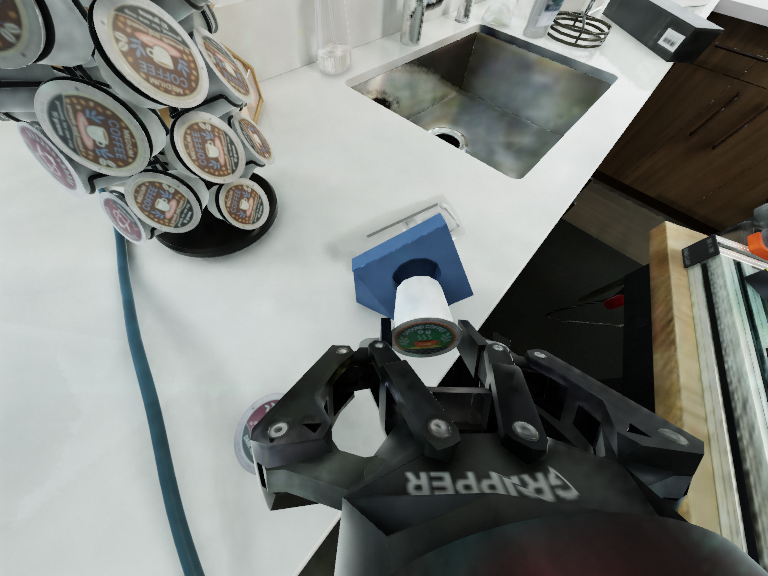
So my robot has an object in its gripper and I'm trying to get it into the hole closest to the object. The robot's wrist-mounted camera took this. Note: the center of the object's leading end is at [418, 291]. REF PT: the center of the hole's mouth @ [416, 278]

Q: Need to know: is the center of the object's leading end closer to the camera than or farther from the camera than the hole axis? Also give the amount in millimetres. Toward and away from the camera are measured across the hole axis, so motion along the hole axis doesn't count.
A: farther, 12 mm
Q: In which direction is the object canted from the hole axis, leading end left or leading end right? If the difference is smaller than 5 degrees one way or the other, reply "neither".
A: right
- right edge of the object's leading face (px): [441, 286]
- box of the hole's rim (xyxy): [392, 258, 441, 295]
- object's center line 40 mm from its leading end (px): [423, 333]
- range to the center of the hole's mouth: 18.8 cm
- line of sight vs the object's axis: 47 degrees
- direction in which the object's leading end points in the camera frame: [0.01, -0.72, 0.70]
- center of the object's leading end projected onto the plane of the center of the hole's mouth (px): [417, 289]
